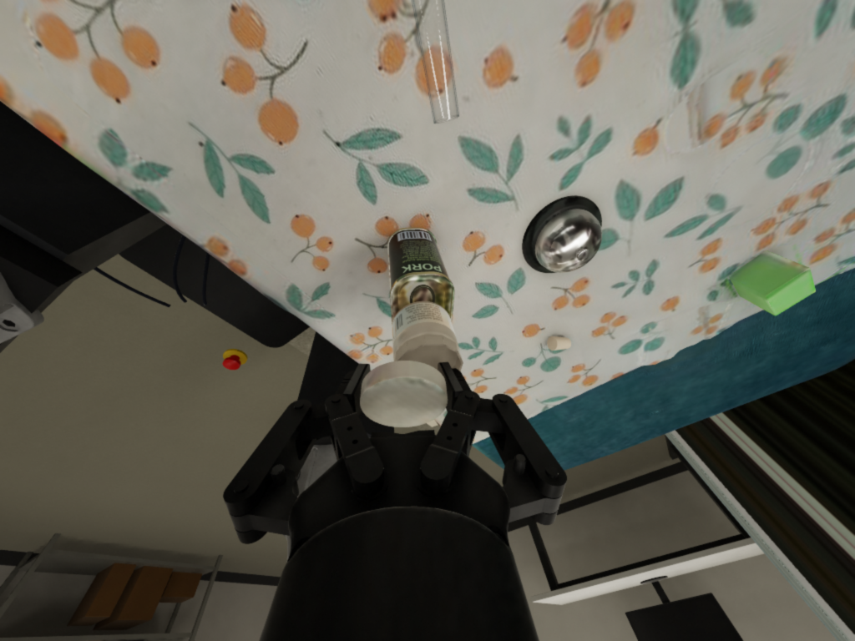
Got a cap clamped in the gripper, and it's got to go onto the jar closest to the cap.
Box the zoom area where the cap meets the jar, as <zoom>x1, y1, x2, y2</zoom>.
<zoom>340, 280, 540, 480</zoom>
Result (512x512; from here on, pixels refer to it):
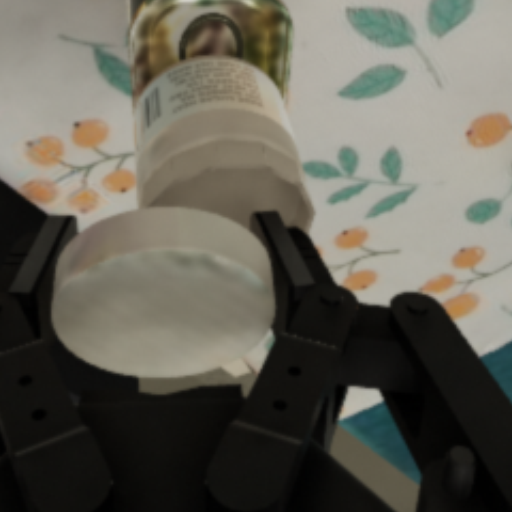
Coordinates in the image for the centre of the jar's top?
(228, 227)
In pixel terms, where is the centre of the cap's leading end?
(164, 277)
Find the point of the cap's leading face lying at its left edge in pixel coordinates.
(57, 287)
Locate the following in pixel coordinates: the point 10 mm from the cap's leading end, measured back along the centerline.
(164, 311)
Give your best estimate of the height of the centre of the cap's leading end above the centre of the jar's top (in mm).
14.9
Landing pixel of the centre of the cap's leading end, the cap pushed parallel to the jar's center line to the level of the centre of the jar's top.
(161, 233)
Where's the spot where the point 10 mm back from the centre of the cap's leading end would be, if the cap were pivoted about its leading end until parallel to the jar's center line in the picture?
(167, 310)
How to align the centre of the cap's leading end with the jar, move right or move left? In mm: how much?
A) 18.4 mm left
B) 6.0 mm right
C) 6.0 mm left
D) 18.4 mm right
D
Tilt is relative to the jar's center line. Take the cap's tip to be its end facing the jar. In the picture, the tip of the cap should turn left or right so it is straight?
left
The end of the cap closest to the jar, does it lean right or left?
It leans right.
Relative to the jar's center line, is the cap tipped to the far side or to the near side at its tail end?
Far side
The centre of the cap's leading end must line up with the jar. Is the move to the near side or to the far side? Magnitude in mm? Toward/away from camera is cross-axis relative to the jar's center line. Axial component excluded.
1.2 mm to the far side
